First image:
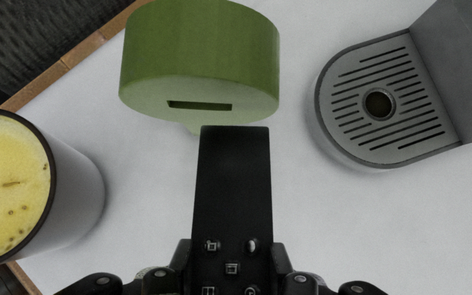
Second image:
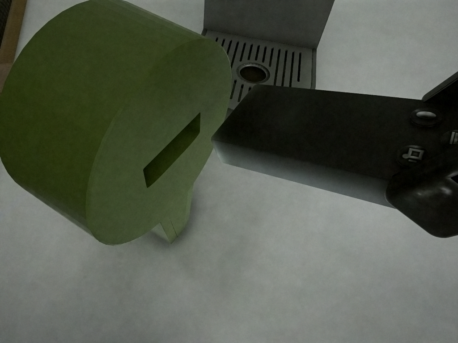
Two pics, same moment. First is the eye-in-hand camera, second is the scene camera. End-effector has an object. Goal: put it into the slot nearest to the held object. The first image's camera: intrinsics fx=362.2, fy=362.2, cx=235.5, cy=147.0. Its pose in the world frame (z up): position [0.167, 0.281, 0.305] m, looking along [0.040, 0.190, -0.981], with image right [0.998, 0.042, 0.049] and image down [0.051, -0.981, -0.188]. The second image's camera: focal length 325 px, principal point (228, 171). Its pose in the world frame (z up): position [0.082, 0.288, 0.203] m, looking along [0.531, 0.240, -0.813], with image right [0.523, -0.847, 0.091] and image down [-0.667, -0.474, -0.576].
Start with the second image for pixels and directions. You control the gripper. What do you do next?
Swing the object's tail end 13 deg down in the image and 17 deg away from the camera, pivoting on its leading end. Turn it 3 deg clockwise, as seen from its tail end. Move the object 2.37 cm down in the image and 0.48 cm toward the camera. Then slide it straight in.
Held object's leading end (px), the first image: (234, 132)
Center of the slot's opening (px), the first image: (200, 106)
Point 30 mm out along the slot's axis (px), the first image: (197, 153)
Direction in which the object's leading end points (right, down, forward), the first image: [0.02, -0.85, 0.53]
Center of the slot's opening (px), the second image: (174, 150)
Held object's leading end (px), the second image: (237, 122)
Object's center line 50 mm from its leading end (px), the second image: (354, 144)
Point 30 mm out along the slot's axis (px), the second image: (232, 182)
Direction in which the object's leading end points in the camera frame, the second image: [-0.82, -0.23, 0.52]
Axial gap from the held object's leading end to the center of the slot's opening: 1.82 cm
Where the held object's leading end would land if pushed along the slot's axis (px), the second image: (203, 105)
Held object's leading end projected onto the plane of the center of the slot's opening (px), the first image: (236, 102)
